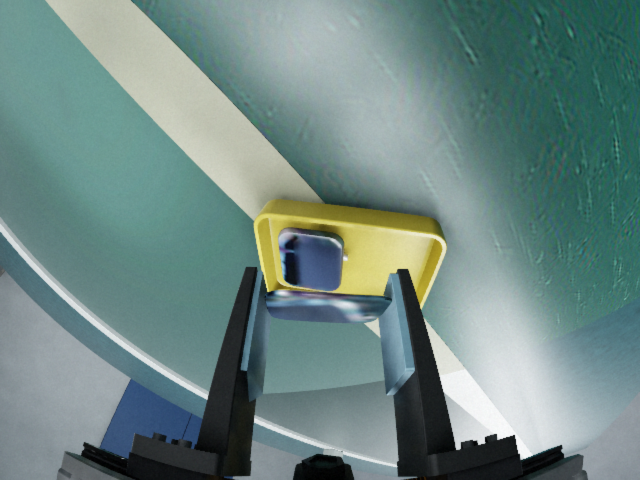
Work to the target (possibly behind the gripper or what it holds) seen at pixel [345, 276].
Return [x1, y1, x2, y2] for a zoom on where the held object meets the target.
[150, 40, 540, 430]
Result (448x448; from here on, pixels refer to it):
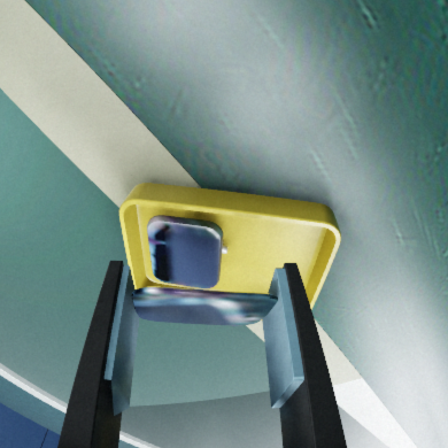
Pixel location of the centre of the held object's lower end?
(202, 306)
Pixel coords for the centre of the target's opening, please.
(224, 271)
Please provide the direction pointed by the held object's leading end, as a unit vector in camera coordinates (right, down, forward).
[0.03, -0.87, 0.49]
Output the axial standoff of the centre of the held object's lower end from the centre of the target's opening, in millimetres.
35 mm
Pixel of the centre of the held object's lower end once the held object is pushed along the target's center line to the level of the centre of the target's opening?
(216, 237)
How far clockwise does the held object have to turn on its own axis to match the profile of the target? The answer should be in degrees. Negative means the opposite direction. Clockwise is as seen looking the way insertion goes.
-7
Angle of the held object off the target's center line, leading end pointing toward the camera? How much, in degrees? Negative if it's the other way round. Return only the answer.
+19
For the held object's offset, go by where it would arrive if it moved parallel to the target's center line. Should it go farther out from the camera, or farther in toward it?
Farther out from the camera, 20 mm.
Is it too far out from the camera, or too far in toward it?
Too far in toward the camera, 20 mm.
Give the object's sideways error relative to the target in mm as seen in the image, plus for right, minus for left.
-6 mm
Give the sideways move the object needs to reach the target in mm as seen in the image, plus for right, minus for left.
+6 mm
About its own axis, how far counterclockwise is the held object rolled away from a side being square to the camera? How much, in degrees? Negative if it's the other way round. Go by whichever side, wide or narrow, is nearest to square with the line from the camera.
-7
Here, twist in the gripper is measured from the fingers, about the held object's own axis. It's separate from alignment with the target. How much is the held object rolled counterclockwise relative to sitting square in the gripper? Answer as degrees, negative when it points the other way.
-6
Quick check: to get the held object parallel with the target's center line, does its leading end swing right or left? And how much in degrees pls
right, 9°
